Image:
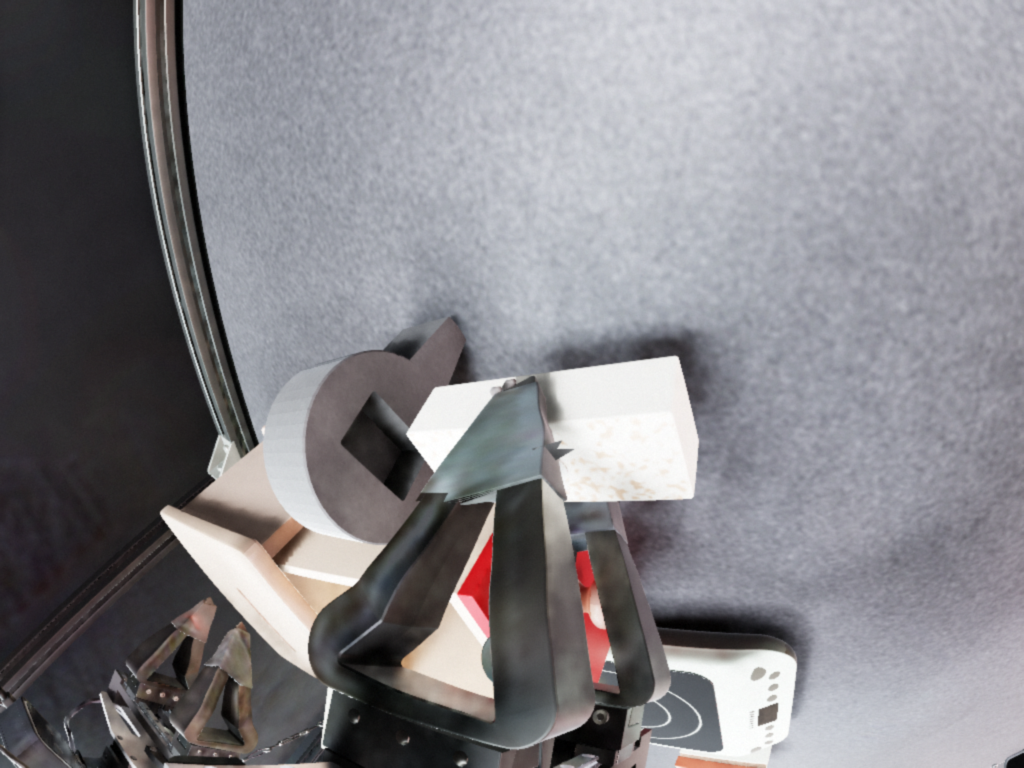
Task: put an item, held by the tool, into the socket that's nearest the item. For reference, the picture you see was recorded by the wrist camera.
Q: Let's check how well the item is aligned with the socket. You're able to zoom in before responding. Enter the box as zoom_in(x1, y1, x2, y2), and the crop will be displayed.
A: zoom_in(310, 160, 800, 650)
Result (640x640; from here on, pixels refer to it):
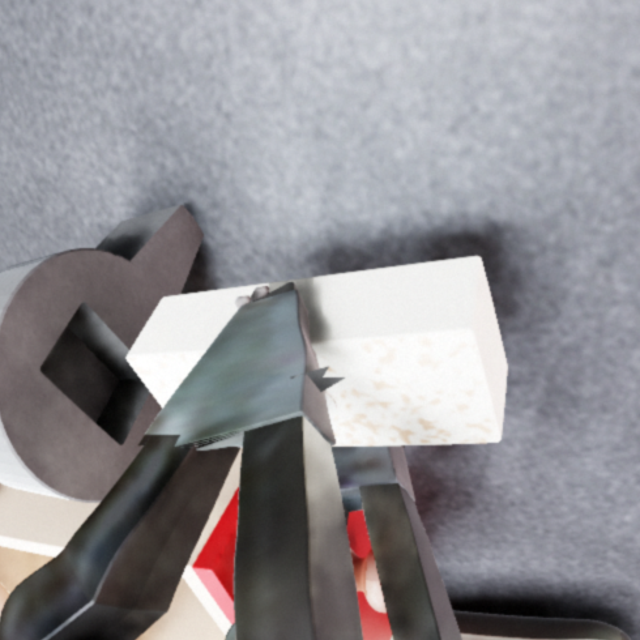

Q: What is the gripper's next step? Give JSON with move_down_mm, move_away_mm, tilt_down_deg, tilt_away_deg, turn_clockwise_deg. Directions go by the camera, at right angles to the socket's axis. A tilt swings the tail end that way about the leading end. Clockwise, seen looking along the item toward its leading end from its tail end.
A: {"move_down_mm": 0.0, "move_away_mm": -0.6, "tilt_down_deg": 0, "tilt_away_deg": -6, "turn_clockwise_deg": -5}

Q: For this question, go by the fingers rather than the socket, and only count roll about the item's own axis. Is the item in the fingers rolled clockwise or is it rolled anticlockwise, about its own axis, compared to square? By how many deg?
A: 21° clockwise
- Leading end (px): (175, 372)
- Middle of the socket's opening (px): (102, 375)
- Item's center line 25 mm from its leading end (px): (267, 367)
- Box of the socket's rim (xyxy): [38, 300, 156, 446]
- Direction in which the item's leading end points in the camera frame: [-0.86, 0.11, 0.50]
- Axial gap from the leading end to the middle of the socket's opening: 26 mm
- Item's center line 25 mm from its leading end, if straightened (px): (261, 367)
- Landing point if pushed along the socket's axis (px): (103, 375)
